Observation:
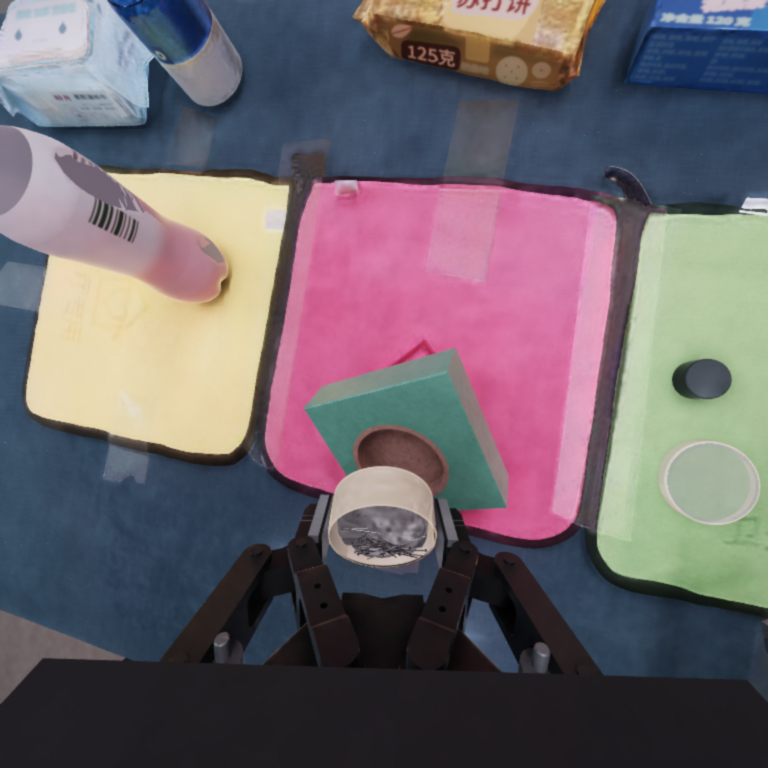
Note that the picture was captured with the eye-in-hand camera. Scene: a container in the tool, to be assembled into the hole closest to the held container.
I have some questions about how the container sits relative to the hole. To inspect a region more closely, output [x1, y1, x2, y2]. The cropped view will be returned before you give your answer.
[290, 370, 500, 580]
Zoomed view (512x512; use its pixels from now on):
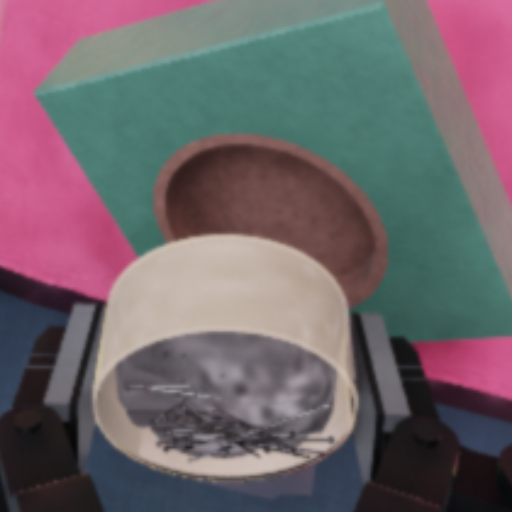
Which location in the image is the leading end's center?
(227, 316)
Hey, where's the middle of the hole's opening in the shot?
(266, 231)
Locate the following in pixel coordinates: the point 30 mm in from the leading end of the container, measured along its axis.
(224, 434)
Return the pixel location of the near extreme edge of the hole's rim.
(297, 156)
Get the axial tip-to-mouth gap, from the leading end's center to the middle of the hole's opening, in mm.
34 mm
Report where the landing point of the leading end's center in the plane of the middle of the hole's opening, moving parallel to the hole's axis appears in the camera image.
(267, 220)
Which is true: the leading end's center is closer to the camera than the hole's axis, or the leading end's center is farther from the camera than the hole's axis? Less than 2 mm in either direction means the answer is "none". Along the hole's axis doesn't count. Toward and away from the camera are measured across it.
Closer
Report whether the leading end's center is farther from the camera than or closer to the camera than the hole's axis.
Closer
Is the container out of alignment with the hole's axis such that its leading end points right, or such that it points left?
Left
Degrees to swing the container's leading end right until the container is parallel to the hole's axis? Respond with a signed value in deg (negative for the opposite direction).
18
